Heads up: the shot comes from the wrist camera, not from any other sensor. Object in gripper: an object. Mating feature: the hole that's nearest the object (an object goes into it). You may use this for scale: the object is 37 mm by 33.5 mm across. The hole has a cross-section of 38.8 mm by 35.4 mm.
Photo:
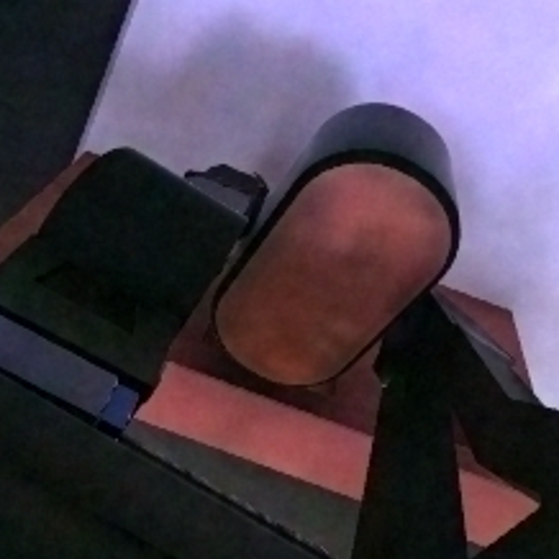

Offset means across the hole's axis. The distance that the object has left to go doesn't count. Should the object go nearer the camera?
No

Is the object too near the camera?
Yes

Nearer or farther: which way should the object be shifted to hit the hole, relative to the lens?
Farther

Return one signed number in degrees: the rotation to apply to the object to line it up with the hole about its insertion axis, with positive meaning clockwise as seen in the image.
-3

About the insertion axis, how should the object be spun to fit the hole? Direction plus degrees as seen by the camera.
CCW 3°

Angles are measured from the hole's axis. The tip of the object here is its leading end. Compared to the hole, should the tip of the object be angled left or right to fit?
Right.

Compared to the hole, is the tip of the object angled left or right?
Left.

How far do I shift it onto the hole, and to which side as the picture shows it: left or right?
3.8 mm to the right
